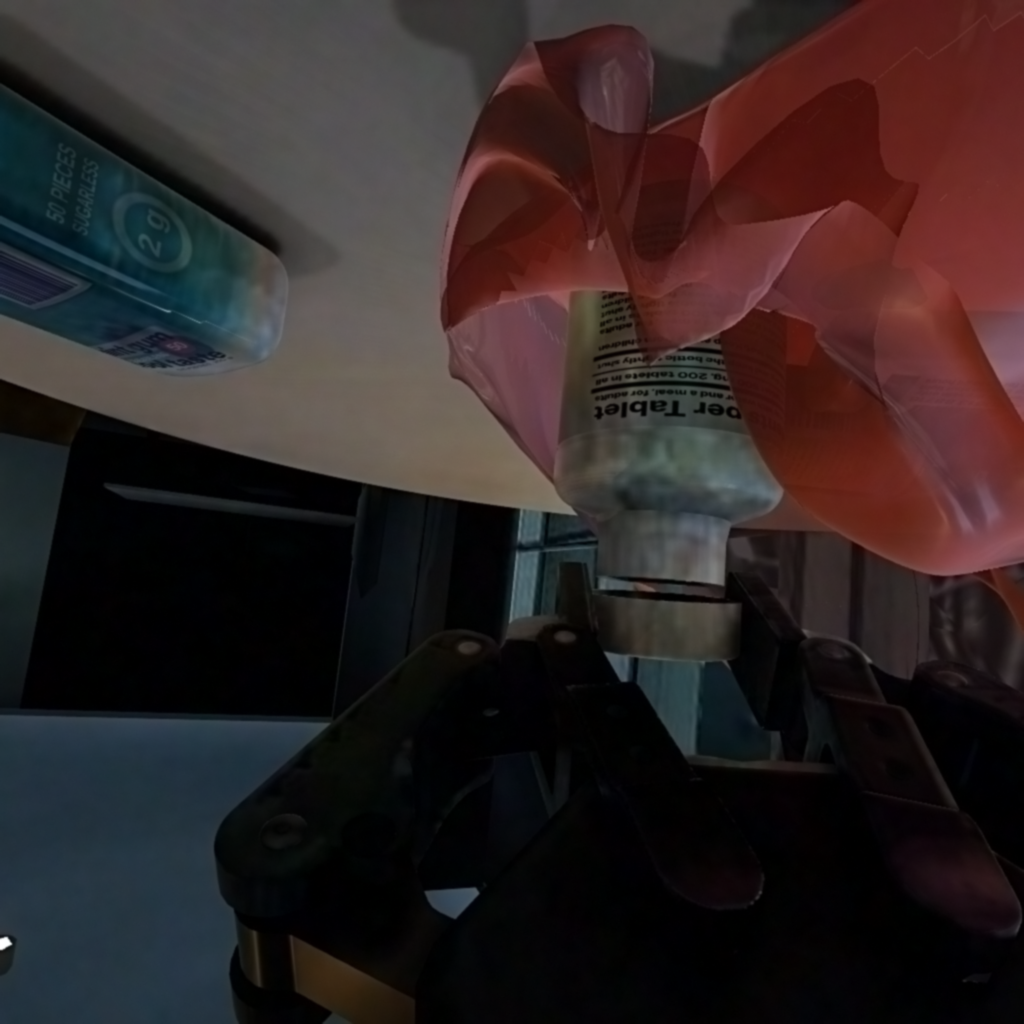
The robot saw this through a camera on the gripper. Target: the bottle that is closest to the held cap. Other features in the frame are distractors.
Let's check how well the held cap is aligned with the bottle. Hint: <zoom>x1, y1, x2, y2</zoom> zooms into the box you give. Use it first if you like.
<zoom>520, 460, 800, 740</zoom>
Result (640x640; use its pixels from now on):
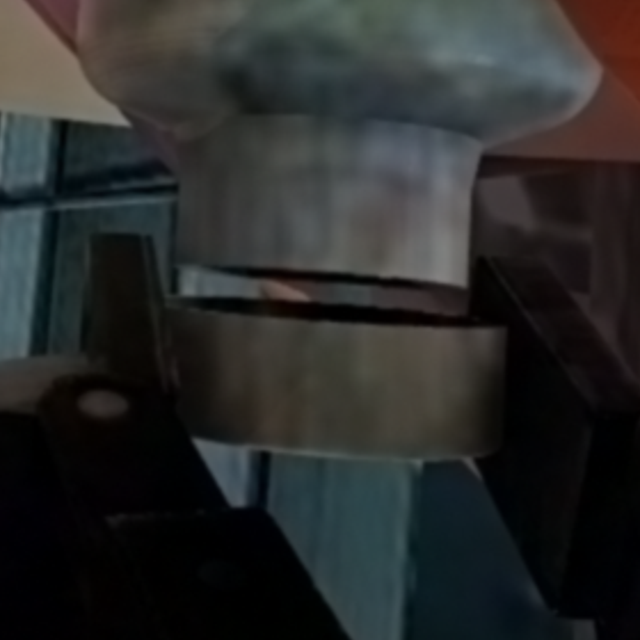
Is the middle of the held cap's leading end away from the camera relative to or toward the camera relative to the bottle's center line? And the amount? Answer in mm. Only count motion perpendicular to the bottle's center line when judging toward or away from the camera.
Can't tell exactly from this view: probably between 5.0 mm toward and 16.0 mm away. I'd look again from closer, or from another side.
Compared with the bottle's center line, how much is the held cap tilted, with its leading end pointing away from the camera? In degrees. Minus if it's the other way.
-5
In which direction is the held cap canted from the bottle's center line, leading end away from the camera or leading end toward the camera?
Toward
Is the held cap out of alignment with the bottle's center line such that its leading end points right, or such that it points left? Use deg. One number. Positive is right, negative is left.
-1
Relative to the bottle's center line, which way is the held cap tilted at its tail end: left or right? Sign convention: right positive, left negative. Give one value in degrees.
+1
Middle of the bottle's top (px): (317, 278)
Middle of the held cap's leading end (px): (316, 310)
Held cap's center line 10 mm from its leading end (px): (312, 402)
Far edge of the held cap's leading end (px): (316, 301)
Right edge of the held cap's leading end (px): (506, 323)
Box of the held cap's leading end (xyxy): [136, 295, 507, 328]
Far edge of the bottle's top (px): (317, 284)
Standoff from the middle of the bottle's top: 3.4 mm
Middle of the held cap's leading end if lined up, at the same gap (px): (315, 309)
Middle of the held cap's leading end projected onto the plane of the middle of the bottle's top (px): (318, 279)
